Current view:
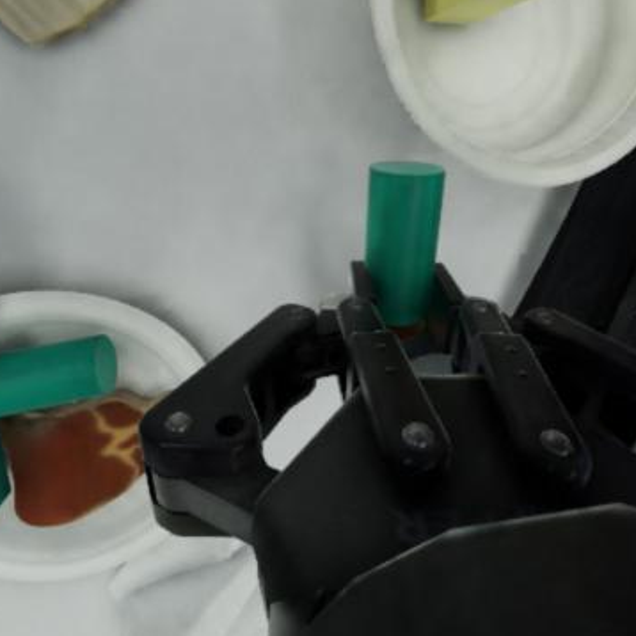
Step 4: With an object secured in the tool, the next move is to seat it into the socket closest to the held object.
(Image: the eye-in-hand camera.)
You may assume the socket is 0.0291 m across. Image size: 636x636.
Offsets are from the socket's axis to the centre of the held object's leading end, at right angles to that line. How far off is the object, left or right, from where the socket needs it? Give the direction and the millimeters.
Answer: 2.0 mm right
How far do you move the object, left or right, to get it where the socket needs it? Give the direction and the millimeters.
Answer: 2.0 mm left
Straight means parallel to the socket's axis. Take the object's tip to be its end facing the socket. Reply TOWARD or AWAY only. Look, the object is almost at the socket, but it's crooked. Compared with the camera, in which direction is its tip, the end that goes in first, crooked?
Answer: TOWARD
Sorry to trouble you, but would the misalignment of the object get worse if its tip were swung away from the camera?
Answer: No
